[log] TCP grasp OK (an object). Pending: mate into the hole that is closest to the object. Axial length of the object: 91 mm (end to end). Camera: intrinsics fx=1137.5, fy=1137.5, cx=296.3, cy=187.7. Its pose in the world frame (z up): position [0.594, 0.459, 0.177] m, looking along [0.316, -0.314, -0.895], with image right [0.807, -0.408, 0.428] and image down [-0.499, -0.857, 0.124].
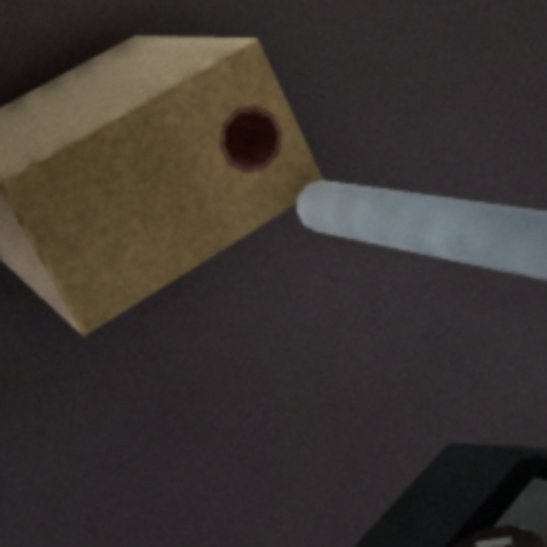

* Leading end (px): [315, 205]
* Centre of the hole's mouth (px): [251, 139]
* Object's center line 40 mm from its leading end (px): [535, 243]
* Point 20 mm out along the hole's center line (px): [325, 155]
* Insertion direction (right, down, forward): [-0.43, -0.12, 0.90]
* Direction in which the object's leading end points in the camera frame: [-0.51, -0.08, 0.86]

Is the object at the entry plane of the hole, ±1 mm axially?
Yes
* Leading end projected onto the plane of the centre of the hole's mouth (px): [312, 204]
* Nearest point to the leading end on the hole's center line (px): [254, 139]

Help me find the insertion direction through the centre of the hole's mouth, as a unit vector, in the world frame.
[0.00, 0.00, -1.00]

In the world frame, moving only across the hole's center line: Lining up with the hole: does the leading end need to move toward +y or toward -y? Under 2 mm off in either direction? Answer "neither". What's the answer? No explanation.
+y

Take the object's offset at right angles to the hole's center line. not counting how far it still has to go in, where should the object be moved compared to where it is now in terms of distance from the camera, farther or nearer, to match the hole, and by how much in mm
nearer, 10 mm

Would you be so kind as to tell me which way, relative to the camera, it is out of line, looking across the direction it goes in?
Away from the camera

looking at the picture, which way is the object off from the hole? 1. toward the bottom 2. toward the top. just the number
1

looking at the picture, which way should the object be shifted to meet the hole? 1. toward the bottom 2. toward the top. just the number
2

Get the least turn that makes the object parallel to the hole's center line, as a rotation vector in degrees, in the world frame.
[0, -6, 0]

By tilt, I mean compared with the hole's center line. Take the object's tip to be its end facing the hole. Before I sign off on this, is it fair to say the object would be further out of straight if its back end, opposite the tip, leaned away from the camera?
Yes

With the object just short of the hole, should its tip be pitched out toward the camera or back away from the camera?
Back away from the camera

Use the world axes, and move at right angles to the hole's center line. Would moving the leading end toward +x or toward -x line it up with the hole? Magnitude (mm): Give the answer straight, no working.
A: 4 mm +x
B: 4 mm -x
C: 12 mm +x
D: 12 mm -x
B

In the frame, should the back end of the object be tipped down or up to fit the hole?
down

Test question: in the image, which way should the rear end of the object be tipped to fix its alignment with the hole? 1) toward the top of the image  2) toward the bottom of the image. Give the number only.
2
